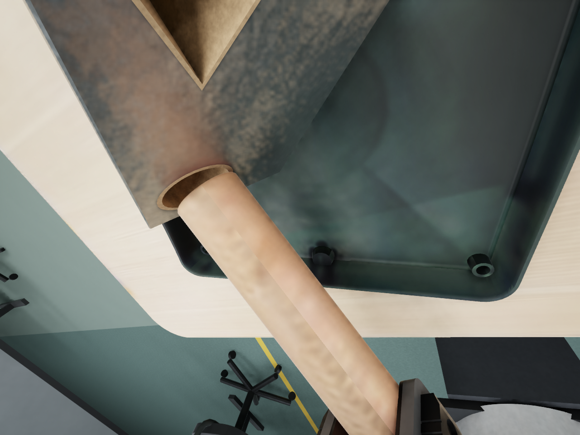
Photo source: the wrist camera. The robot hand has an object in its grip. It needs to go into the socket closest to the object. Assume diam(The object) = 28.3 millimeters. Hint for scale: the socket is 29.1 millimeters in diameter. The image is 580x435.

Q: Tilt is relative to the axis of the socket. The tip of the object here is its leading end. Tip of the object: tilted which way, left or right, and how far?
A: 6.6° to the left
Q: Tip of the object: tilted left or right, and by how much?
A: Left by 6.6°
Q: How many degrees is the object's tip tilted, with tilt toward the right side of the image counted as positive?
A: -6.6°
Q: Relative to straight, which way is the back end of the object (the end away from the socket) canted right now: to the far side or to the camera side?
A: Far side
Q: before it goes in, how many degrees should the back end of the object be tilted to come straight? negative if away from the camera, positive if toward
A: +4.7°
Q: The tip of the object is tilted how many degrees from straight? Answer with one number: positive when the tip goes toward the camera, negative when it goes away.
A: +4.7°
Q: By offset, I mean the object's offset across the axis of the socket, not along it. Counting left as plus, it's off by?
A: -2.5 mm
